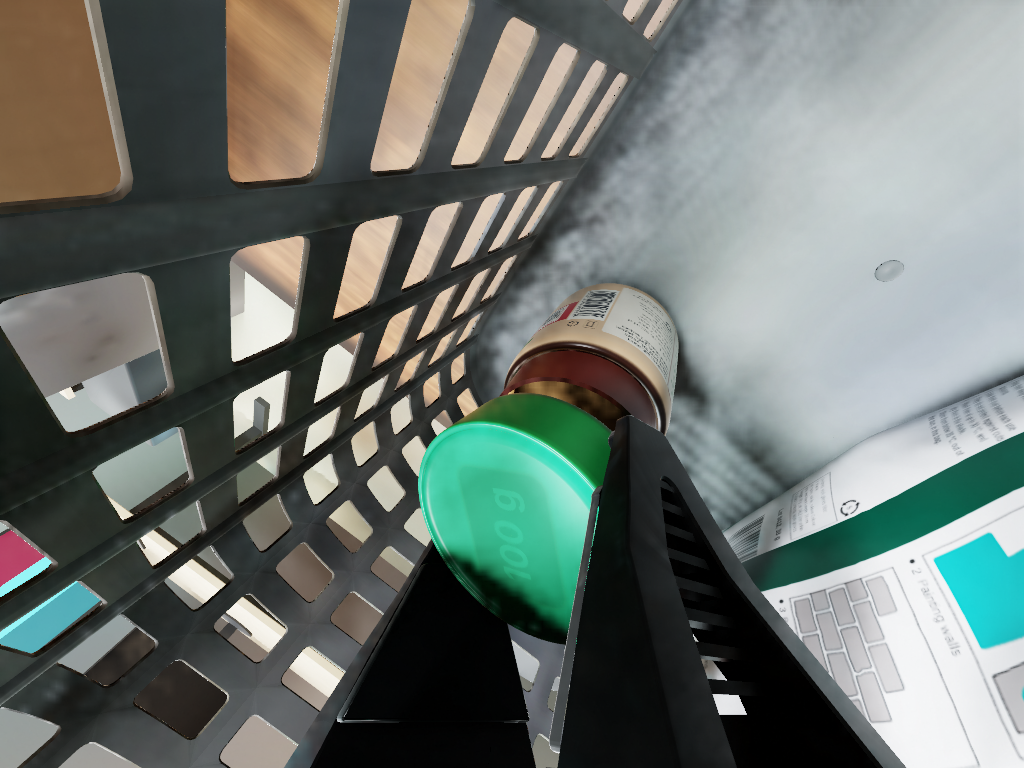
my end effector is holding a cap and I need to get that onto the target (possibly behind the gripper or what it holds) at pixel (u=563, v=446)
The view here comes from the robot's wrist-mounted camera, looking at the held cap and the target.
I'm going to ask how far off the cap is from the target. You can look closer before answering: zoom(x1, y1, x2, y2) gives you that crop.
zoom(390, 280, 740, 630)
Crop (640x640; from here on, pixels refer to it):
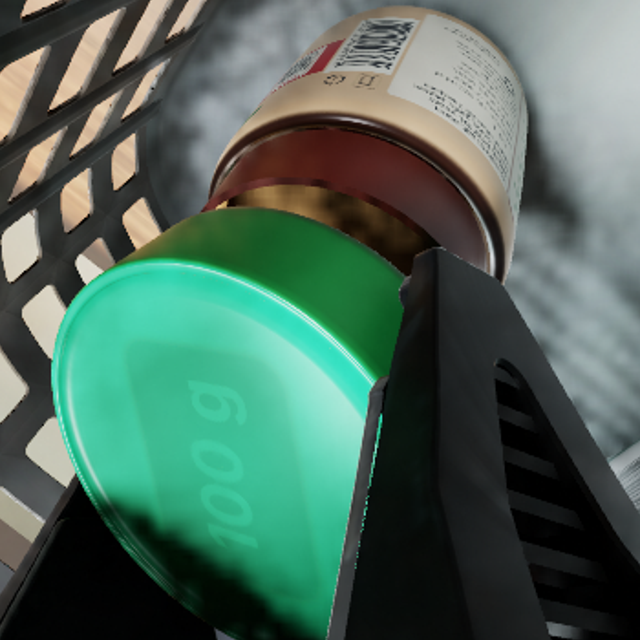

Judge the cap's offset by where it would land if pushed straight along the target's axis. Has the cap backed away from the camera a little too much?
No

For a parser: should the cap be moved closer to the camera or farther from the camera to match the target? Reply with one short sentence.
It should be moved farther from the camera.

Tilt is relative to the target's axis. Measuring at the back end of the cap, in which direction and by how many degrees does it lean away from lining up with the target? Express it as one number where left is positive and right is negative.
+12°

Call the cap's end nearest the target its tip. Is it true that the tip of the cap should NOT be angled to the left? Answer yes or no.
no

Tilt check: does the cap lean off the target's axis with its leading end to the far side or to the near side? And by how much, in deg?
10° to the far side

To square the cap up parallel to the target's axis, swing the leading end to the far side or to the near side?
near side
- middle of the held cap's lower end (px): (281, 397)
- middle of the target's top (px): (318, 303)
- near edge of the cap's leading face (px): (360, 241)
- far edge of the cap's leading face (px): (222, 512)
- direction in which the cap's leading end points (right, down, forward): [0.53, -0.31, 0.79]
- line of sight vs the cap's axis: 45°
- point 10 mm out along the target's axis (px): (302, 339)
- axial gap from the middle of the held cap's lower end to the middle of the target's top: 25.8 mm
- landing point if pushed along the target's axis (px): (325, 296)
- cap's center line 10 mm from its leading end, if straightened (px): (259, 445)
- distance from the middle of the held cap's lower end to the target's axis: 2.9 mm
